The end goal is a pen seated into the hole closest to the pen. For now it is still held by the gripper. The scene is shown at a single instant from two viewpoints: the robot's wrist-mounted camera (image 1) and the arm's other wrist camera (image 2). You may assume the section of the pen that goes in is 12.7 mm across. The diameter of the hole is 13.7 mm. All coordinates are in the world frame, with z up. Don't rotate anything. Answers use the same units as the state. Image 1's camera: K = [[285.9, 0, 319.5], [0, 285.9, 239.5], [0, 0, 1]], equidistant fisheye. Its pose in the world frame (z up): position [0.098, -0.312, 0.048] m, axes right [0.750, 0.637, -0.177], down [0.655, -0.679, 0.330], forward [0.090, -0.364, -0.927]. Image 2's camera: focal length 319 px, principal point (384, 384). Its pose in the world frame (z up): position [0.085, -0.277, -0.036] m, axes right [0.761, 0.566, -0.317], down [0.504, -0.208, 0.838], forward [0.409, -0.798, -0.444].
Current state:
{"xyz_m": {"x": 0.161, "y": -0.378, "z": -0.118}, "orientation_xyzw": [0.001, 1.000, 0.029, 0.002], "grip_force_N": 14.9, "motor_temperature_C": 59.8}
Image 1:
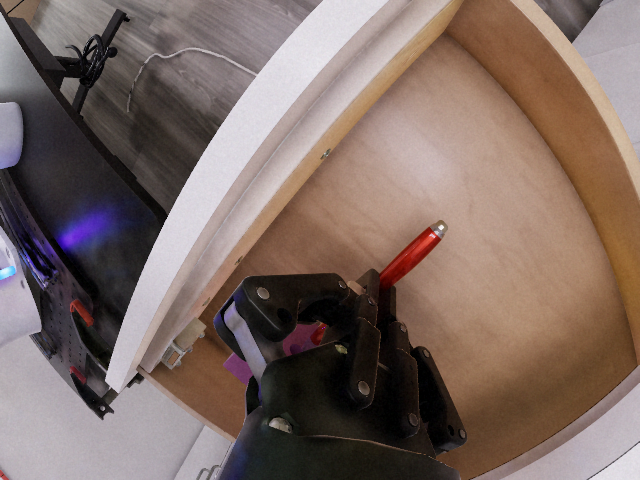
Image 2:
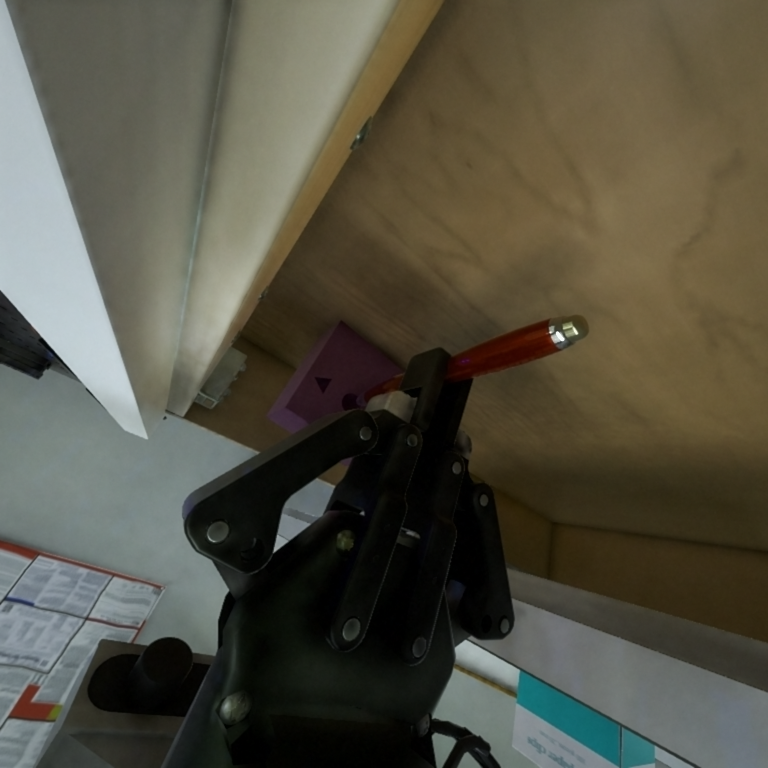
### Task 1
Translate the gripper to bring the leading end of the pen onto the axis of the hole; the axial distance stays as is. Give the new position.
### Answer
{"x": 0.158, "y": -0.378, "z": -0.116}
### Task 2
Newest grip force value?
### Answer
14.9 N
